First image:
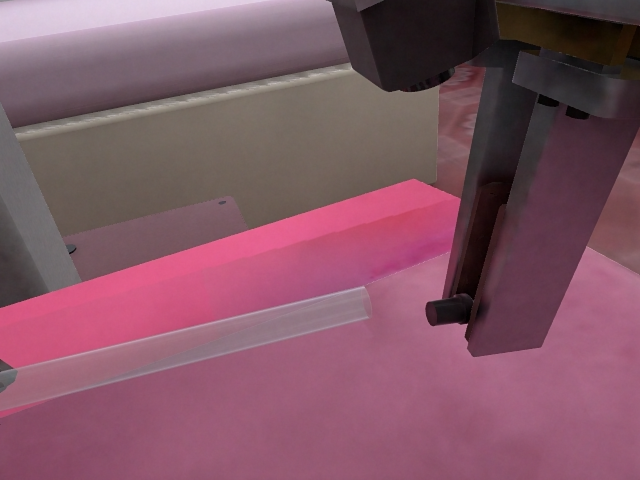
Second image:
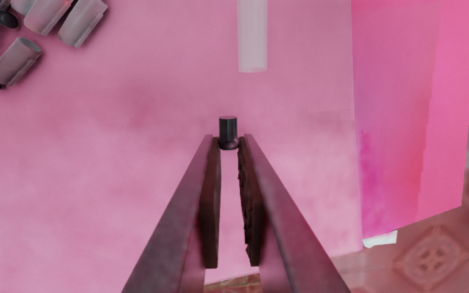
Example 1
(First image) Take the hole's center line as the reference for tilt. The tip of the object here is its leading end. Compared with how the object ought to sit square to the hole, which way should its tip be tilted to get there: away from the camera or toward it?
Away from the camera

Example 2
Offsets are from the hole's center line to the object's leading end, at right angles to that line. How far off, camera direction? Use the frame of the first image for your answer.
6 mm too close to the camera.

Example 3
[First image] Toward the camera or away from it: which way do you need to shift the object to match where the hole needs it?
Away

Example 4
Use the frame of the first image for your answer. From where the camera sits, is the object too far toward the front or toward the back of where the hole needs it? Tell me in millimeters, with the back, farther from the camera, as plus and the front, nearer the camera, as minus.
-6 mm

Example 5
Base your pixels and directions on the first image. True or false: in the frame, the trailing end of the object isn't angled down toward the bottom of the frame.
False

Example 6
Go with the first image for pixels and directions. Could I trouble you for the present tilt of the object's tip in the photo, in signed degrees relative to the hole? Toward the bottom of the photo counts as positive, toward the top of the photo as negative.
-5°

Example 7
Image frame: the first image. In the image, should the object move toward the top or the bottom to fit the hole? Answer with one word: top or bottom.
top

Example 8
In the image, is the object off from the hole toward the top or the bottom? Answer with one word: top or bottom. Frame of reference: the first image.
bottom
